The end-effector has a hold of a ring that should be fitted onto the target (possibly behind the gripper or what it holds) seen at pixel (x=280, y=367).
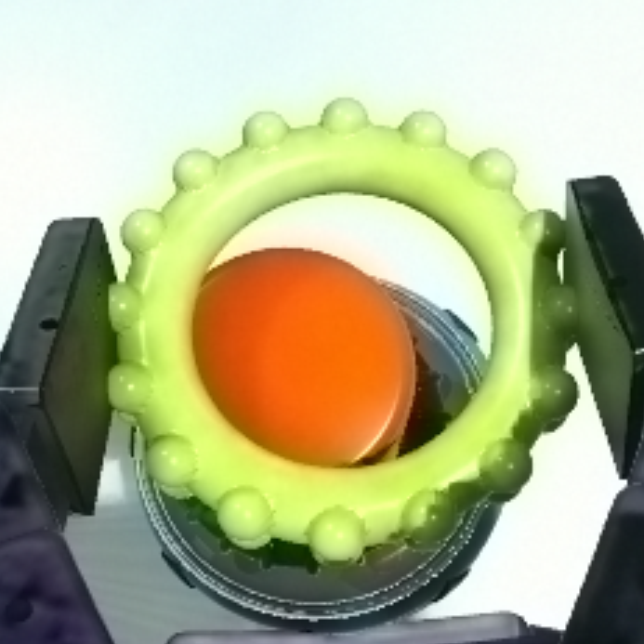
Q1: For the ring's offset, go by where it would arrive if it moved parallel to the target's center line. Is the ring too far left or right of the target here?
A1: right

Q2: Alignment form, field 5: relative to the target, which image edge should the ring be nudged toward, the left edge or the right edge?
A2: Left edge

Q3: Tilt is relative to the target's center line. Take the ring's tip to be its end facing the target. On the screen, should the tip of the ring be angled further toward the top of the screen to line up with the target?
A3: Yes

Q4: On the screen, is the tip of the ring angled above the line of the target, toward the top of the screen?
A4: No

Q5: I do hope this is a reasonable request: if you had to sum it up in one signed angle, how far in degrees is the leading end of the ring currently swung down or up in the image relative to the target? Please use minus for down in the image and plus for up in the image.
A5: -5°

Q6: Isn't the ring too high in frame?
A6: Yes
